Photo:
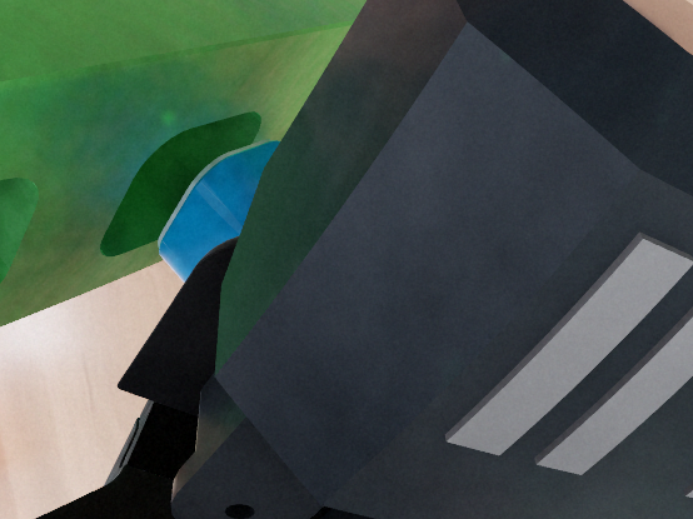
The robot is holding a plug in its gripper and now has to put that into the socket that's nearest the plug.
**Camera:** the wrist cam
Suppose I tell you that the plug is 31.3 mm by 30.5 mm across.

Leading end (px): [213, 191]
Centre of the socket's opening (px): [183, 185]
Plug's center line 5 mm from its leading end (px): [229, 206]
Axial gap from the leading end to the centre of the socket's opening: 1 mm
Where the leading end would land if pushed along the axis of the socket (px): [210, 187]

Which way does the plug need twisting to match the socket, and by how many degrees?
Counterclockwise, 2.4°

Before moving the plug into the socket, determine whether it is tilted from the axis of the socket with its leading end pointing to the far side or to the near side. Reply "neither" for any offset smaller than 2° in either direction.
neither

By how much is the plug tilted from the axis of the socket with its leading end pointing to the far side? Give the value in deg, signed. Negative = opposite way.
-1.2

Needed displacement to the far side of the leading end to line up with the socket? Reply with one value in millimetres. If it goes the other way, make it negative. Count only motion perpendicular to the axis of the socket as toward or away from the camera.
-12

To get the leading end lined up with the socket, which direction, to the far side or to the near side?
Near side

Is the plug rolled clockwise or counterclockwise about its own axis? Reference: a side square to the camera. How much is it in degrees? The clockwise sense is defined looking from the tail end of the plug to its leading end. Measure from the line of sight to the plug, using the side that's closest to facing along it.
35.8° counterclockwise

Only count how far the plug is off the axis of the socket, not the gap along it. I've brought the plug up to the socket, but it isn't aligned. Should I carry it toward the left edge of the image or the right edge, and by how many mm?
The left edge, 4 mm

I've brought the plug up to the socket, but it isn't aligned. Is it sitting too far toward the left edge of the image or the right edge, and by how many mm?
The right edge, 4 mm
